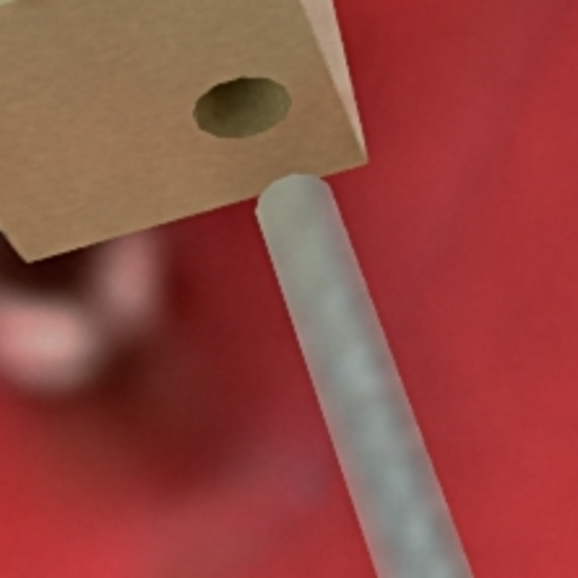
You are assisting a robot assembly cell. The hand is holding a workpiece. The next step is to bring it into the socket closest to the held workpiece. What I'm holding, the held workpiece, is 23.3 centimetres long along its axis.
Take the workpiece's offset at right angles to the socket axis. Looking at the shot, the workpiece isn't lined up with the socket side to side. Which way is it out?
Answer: Right
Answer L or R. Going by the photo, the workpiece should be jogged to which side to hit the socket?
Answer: L
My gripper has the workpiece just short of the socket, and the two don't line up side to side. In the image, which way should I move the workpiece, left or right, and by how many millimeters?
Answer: Left, 2.7 mm
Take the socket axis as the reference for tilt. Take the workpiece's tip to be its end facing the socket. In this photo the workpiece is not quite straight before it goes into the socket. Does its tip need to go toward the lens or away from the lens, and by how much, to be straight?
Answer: Toward the lens, 14°
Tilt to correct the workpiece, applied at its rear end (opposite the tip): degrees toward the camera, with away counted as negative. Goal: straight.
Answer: -14°
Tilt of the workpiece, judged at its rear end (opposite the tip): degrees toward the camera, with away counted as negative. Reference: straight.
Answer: 14°
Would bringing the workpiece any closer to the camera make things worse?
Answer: No
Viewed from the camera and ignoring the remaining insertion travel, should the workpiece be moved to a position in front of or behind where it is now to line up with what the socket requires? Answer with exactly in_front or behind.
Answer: in_front
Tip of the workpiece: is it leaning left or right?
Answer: Left.
